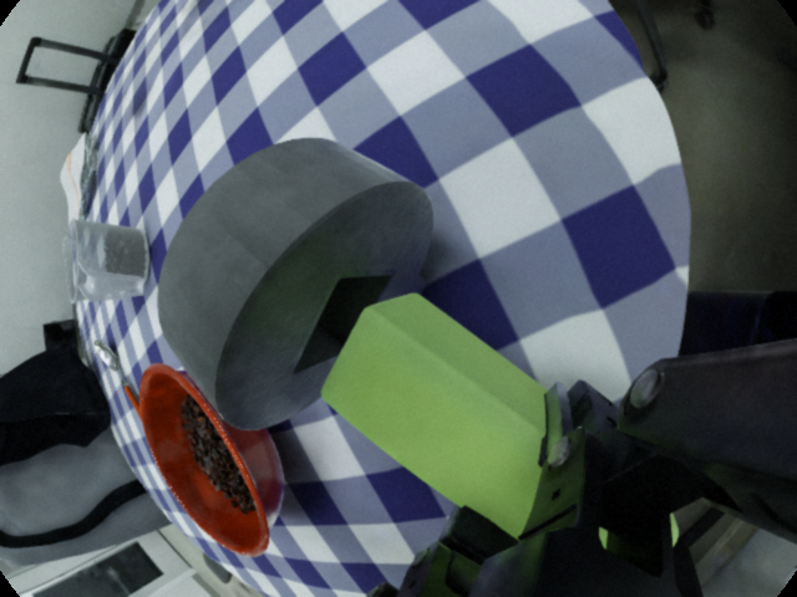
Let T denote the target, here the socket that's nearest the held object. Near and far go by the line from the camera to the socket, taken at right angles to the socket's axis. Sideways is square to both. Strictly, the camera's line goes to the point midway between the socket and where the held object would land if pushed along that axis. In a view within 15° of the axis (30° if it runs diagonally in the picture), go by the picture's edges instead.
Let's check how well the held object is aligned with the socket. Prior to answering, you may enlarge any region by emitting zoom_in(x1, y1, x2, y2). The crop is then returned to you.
zoom_in(130, 110, 580, 560)
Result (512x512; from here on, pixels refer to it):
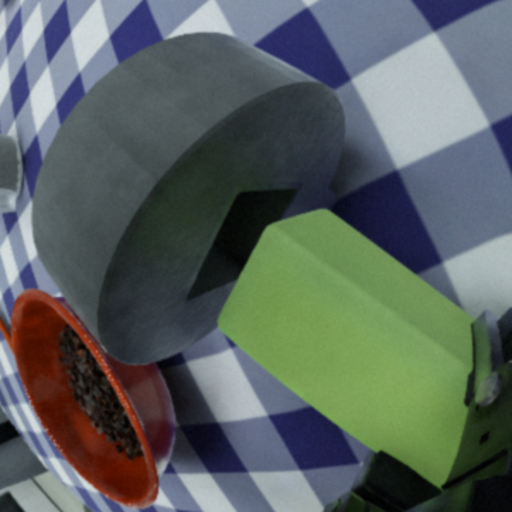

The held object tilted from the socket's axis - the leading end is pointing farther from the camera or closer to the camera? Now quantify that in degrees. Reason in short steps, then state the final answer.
Leading end at [268, 259]
50 mm back along its center line: [426, 380]
If it were straight, that would be at [426, 381]
The difference has a component of 0.6 px farther from the camera
At about 0.96 px/mm, that's 0.6 / 0.96 = 0.6 mm
Its tail end leans asin(0.6 / 50) = 1° that way, so its leading end points closer to the camera
Answer: Closer, 1°

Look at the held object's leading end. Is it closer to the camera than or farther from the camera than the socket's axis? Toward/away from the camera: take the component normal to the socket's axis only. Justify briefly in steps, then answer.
Leading end at [268, 259], socket at [244, 241]
Gap along the axis ≈ 10.3 mm
Pushed straight in, it lands at [239, 235]
Its miss has a component of 7.2 px closer to the camera
Scale that way ≈ 1.34 px/mm
Offset = 7.2 / 1.34 = 5.4 mm
Answer: Closer

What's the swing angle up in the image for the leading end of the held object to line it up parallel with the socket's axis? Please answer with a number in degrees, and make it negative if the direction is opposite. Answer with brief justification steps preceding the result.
Leading end at [268, 259]
50 mm back along its center line: [426, 380]
If it were straight, that would be at [426, 381]
The difference has a component of 1.5 px up in the image
At about 4.12 px/mm, that's 1.5 / 4.12 = 0.4 mm
Its tail end leans asin(0.4 / 50) = 0° that way
Answer: 0

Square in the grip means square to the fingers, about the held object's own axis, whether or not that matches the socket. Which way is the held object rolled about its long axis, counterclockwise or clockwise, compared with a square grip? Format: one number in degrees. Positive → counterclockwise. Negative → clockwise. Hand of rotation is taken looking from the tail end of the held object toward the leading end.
1

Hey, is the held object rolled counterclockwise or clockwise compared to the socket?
Counterclockwise

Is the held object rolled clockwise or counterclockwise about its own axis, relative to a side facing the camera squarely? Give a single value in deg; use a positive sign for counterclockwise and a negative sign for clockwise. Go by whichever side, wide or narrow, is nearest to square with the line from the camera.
30
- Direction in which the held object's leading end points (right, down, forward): [-0.78, -0.57, 0.26]
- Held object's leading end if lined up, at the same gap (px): [271, 264]
